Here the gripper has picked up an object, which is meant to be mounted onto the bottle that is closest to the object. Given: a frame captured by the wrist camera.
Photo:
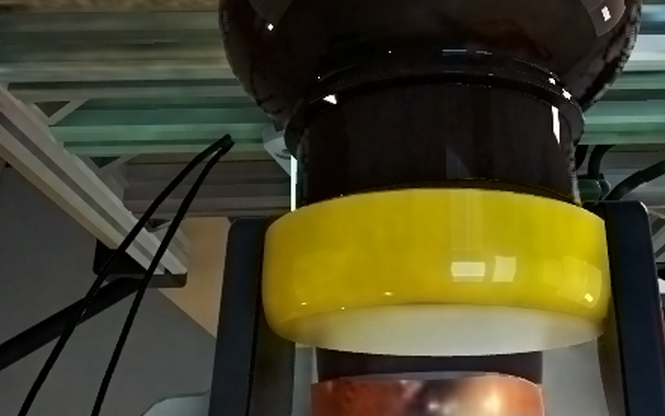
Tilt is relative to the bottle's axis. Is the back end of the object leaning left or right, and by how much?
Left, 2°
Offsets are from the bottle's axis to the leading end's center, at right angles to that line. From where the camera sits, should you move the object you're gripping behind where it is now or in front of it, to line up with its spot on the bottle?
Behind
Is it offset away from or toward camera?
Toward
